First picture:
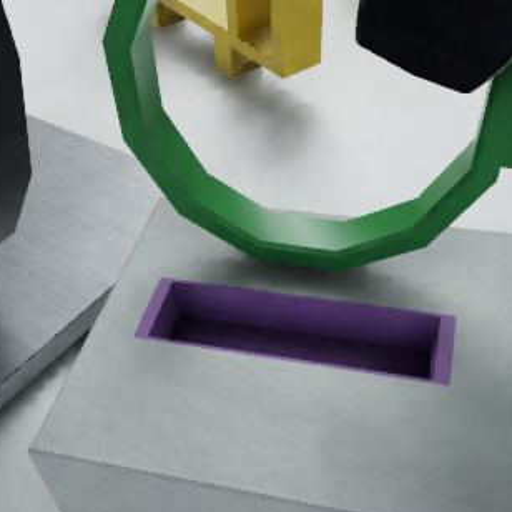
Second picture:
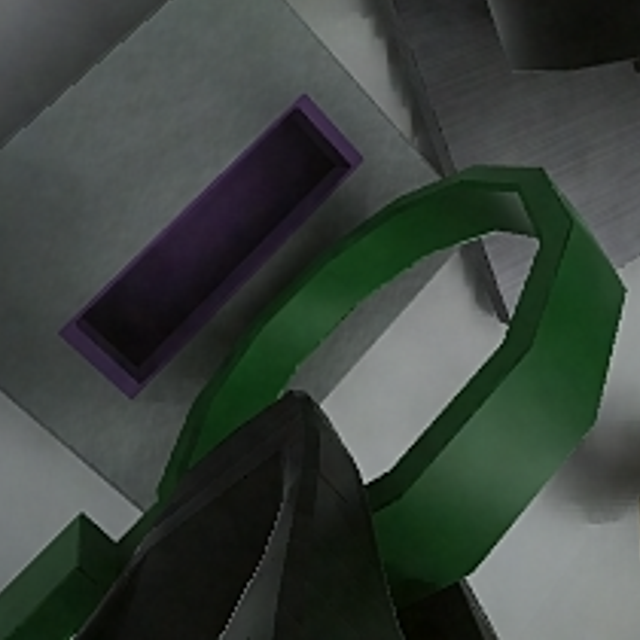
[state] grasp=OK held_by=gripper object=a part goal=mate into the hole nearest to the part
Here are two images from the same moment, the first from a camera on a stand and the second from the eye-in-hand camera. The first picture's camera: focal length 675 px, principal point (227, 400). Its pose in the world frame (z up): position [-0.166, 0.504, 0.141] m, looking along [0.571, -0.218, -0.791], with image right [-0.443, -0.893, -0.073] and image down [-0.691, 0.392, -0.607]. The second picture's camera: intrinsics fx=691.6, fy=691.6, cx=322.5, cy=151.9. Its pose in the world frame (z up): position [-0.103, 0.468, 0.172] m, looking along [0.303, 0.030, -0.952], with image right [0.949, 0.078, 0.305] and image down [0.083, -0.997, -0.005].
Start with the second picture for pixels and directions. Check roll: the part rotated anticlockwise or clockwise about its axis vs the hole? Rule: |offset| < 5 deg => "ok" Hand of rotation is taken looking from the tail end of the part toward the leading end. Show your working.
Across its leading end, its midline runs from (260, 353) to (348, 264)
Matched to the hole, that would run from (261, 354) to (347, 263)
So it's rolled about 2° clockwise
Answer: ok
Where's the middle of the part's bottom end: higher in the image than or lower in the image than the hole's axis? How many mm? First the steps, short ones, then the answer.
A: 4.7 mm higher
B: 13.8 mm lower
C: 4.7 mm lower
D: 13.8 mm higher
Leading end at (305, 307), hole at (221, 240)
Gap along the axis ≈ 3.3 mm
Pushed straight in, it lands at (300, 304)
Its miss has a component of 68.4 px toward the bottom of the picture
Scale that way ≈ 4.96 px/mm
Offset = 68.4 / 4.96 = 13.8 mm
Answer: B
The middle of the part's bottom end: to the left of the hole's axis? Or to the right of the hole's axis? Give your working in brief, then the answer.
Leading end at (305, 307), hole at (221, 240)
Gap along the axis ≈ 3.3 mm
Pushed straight in, it lands at (300, 304)
Its miss has a component of 79.3 px to the right
Scale that way ≈ 4.86 px/mm
Offset = 79.3 / 4.86 = 16.3 mm
Answer: Right
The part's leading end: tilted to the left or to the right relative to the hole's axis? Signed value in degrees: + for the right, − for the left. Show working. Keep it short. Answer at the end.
Leading end at (305, 307)
50 mm back along its center line: (407, 386)
If it were straight, that would be at (411, 387)
The difference has a component of 3.7 px to the left
At about 6.97 px/mm, that's 3.7 / 6.97 = 0.5 mm
Its tail end leans asin(0.5 / 50) = 1° that way, so its leading end points to the right
Answer: 1
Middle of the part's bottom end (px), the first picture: (302, 248)
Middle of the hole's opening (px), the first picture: (292, 326)
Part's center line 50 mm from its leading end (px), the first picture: (307, 17)
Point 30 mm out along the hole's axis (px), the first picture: (293, 209)
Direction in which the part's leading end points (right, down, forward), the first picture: [0.07, 0.60, 0.80]
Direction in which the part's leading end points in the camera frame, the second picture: [-0.29, 0.01, 0.96]
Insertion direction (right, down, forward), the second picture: [-0.30, 0.01, 0.95]
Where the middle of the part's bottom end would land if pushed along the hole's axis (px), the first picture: (302, 259)
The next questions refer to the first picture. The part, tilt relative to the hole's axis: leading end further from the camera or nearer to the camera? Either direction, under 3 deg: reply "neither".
neither
